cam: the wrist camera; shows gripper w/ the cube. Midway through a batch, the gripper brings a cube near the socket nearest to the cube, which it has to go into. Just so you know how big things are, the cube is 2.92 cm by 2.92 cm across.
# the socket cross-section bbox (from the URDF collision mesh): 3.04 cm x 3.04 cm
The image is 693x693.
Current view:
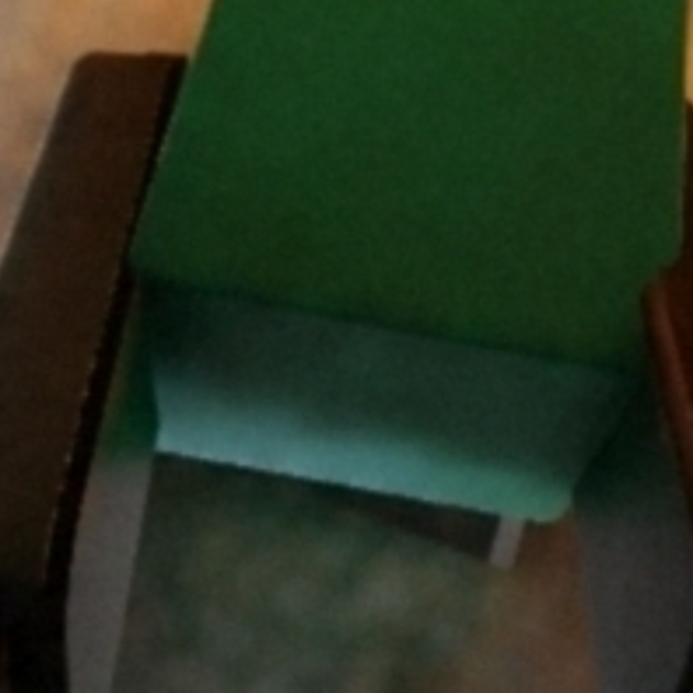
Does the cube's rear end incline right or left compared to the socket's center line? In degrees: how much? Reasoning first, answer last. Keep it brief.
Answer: Leading end at [386, 287]
20 mm back along its center line: [423, 161]
If it were straight, that would be at [419, 164]
The difference has a component of 3.3 px right
At about 15.74 px/mm, that's 3.3 / 15.74 = 0.2 mm
Its rear end leans asin(0.2 / 20) = 1° that way, so its leading end points left
Answer: right, 1 deg

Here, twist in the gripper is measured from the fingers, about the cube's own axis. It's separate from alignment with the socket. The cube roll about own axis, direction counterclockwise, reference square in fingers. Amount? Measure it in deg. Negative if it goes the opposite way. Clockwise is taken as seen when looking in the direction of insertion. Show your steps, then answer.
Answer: Across its leading end, its midline runs from [194, 249] to [574, 324]
Square in the fingers, that would run from [189, 272] to [575, 301]
So it's rolled about 7° clockwise
Answer: -7

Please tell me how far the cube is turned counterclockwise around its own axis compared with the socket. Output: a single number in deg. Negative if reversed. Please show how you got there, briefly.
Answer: Across its leading end, its midline runs from [194, 249] to [574, 324]
Matched to the socket, that would run from [206, 219] to [568, 356]
So it's rolled about 10° counterclockwise
Answer: 10

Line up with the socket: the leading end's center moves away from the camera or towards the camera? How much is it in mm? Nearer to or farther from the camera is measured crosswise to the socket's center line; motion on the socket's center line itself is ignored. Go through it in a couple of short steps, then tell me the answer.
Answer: Leading end at [386, 287], socket at [383, 302]
Gap along the axis ≈ 4.8 mm
Pushed straight in, it lands at [379, 311]
Its miss has a component of 9.3 px towards the camera
Scale that way ≈ 12.36 px/mm
Offset = 9.3 / 12.36 = 0.8 mm
Answer: away, 0.8 mm

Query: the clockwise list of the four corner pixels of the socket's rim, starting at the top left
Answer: [279, 82], [612, 203], [510, 572], [112, 419]

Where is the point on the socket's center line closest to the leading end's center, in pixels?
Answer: [390, 278]
